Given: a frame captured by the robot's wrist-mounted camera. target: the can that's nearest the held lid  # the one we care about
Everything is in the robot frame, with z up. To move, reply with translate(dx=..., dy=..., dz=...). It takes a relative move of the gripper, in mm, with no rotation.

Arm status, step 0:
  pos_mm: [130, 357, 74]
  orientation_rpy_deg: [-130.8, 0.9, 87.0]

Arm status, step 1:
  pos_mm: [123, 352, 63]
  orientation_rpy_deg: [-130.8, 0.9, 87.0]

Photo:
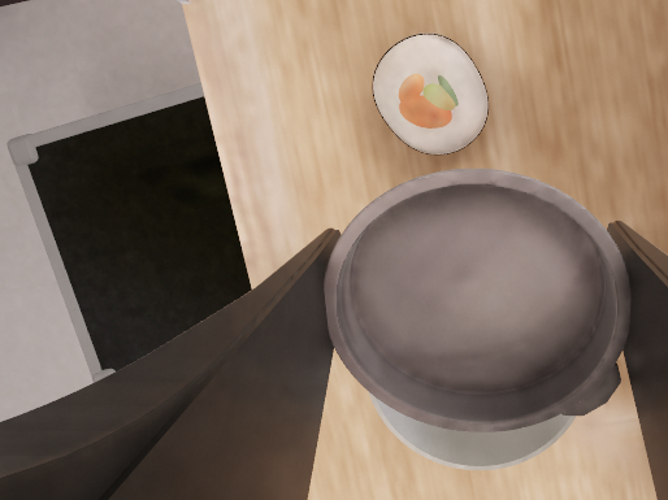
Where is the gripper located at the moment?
[123, 352, 63]
